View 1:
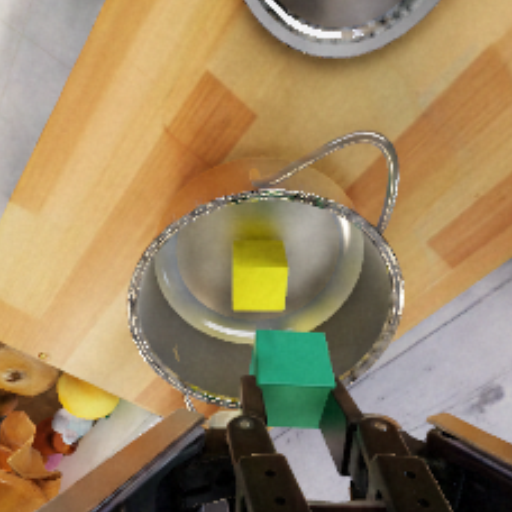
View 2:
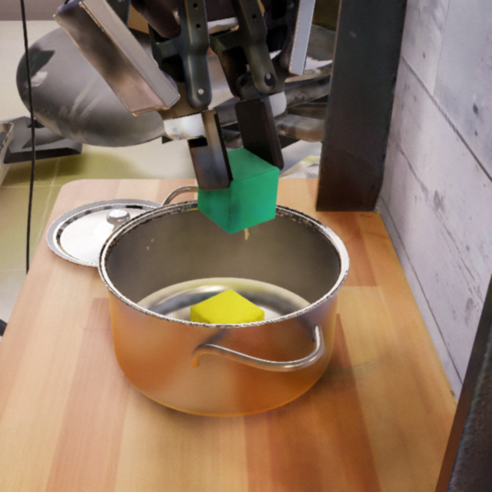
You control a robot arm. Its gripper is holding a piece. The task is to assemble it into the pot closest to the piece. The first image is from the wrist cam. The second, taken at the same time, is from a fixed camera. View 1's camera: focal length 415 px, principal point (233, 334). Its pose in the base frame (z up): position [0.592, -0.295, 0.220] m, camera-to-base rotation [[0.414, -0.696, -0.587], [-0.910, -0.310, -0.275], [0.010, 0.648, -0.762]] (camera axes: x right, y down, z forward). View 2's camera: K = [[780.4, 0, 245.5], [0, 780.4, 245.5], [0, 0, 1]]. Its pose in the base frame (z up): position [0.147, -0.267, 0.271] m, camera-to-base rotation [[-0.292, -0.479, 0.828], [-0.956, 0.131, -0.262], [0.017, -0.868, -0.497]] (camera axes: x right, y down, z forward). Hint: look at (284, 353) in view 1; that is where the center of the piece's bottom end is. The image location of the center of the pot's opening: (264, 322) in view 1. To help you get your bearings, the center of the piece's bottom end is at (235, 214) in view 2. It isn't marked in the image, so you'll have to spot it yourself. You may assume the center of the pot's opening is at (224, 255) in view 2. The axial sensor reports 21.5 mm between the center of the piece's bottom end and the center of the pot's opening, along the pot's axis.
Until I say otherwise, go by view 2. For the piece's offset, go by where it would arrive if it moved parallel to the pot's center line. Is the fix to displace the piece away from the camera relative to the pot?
No
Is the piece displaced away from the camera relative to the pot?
Yes
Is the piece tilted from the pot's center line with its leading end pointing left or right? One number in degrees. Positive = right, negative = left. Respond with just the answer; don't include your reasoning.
-2
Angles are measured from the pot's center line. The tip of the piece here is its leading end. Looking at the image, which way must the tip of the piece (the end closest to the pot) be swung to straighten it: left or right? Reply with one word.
right
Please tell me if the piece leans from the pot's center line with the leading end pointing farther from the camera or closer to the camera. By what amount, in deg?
farther, 4°
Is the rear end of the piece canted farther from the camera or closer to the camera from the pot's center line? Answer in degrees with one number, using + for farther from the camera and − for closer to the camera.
-4
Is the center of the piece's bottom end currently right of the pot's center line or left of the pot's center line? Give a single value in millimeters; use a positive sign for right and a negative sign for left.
+5.9
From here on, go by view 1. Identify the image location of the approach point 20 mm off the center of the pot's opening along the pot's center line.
(267, 351)
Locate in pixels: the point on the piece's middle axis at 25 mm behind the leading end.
(290, 399)
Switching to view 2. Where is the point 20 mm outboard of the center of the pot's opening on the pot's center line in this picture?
(224, 221)
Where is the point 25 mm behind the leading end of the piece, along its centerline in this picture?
(238, 171)
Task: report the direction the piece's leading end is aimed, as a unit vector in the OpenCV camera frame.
[-0.06, 0.83, 0.55]
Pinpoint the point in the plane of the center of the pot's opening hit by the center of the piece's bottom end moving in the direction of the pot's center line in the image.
(235, 250)
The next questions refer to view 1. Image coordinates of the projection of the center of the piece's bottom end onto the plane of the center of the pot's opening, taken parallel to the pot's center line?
(280, 322)
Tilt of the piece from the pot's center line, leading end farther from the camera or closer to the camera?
closer
